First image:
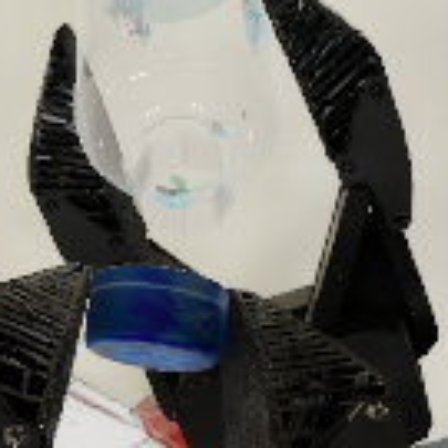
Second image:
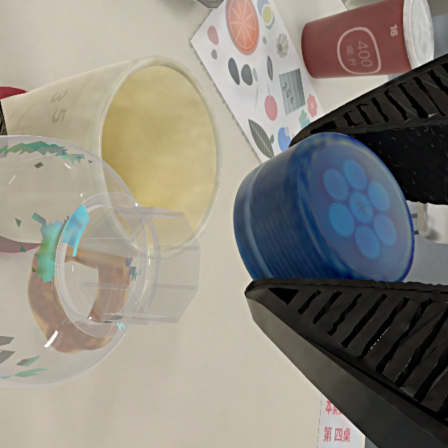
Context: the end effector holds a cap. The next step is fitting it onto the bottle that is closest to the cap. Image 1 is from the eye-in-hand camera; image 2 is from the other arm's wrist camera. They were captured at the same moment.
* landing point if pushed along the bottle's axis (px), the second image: (176, 237)
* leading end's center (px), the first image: (160, 287)
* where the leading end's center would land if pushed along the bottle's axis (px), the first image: (158, 200)
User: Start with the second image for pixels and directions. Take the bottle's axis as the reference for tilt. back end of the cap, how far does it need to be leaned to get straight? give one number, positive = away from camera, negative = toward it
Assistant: +19.1°
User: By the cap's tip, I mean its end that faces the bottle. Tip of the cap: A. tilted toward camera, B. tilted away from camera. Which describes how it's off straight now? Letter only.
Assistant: B
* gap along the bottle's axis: 29.2 mm
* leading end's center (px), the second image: (297, 238)
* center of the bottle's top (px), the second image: (166, 265)
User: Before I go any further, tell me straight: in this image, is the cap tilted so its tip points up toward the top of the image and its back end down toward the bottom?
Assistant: No
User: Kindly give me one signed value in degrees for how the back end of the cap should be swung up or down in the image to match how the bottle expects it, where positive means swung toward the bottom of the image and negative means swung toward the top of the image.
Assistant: +18.4°
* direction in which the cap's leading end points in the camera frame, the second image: [-0.61, 0.37, 0.70]
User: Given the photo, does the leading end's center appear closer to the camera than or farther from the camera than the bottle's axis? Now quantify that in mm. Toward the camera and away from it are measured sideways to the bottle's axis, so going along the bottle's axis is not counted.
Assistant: 3.1 mm farther
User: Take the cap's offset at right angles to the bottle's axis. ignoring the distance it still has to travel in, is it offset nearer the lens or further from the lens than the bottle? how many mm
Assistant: further from the lens, 3.1 mm
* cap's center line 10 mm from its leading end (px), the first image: (154, 328)
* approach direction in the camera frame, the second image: [-0.85, 0.03, 0.52]
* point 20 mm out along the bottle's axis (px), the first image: (188, 258)
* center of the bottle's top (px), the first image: (185, 201)
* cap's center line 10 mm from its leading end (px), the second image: (334, 220)
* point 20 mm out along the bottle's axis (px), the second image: (247, 268)
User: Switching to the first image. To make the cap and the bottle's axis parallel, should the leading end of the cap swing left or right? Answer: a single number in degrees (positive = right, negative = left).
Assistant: -9.7
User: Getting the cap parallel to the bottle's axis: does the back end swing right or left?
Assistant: right
